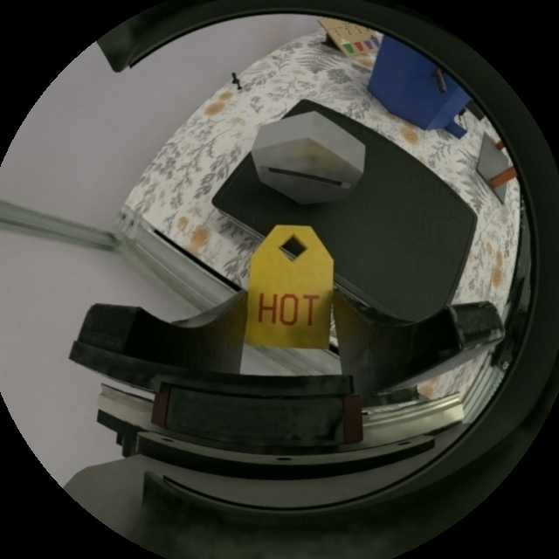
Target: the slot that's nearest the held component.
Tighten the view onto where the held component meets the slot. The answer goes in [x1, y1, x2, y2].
[200, 140, 460, 400]
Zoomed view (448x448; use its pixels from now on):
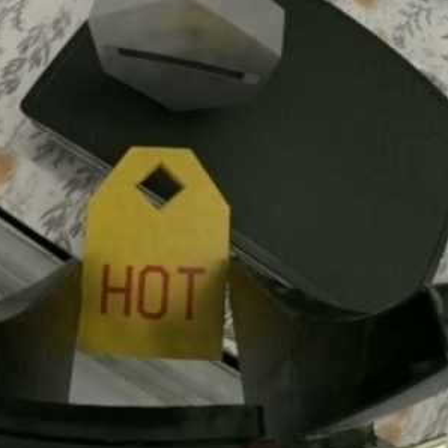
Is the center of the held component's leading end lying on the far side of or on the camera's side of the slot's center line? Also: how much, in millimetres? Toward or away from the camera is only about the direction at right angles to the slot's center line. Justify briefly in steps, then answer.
Leading end at [160, 149], slot at [180, 62]
Gap along the axis ≈ 36.5 mm
Pushed straight in, it lands at [176, 81]
Its miss has a component of 19.5 px away from the camera
Scale that way ≈ 1.03 px/mm
Offset = 19.5 / 1.03 = 18.9 mm
=> far side, 18.9 mm
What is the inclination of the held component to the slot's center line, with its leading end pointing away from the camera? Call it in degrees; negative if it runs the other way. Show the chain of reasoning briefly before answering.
If it were straight, the held component would be seen about 73° from end-on
It's seen about 68° from end-on
Its rear end leans 73 - 68 = 5° towards the camera, so its leading end points away from the camera
=> 5
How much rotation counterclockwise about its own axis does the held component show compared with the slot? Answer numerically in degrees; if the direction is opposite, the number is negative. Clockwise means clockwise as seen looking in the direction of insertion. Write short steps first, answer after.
Across its leading end, its midline runs from [130, 149] to [191, 151]
Matched to the slot, that would run from [130, 148] to [191, 151]
So it's rolled about 2° counterclockwise
=> 2
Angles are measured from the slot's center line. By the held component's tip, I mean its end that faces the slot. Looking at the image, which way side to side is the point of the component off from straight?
Left
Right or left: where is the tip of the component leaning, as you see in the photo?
left
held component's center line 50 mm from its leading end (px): [155, 259]
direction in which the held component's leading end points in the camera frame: [0.06, -0.99, 0.12]
